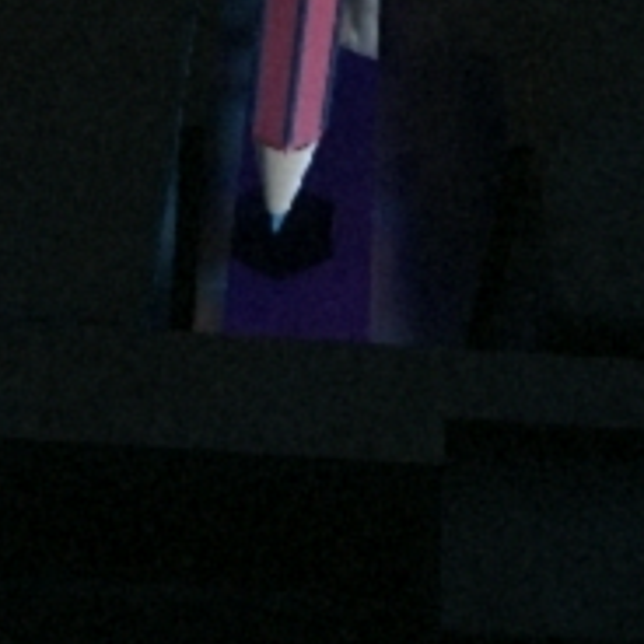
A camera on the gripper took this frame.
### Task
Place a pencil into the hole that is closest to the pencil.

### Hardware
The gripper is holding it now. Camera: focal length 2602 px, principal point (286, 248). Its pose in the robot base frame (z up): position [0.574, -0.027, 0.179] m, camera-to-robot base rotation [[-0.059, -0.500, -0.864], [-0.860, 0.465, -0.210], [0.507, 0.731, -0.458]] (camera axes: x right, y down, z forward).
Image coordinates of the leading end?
(274, 229)
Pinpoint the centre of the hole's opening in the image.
(279, 228)
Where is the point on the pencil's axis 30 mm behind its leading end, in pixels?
(294, 58)
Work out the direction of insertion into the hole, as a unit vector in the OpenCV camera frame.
[-0.05, 0.56, 0.83]
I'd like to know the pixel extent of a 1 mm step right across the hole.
10.9
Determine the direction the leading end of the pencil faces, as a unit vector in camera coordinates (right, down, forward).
[-0.06, 0.45, 0.89]
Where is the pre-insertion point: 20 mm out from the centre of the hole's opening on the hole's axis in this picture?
(291, 96)
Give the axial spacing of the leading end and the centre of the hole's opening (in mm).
1 mm
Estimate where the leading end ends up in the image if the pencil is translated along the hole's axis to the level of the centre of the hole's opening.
(274, 235)
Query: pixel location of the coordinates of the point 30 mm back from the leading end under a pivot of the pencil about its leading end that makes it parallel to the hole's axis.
(292, 22)
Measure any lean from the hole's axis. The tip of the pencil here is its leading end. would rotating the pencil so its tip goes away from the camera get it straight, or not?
no
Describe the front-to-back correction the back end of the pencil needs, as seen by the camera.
Leaning away from the camera
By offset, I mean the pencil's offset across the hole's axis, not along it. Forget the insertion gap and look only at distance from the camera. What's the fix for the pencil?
Move it away from the camera.
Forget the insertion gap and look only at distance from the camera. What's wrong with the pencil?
Too close to the camera.
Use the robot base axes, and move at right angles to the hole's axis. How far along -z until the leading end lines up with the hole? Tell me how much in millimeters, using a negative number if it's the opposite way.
0
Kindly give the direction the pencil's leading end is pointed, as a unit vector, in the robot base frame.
[-0.99, 0.07, -0.10]
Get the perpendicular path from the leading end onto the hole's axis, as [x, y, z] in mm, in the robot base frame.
[-0.1, -0.8, -0.4]
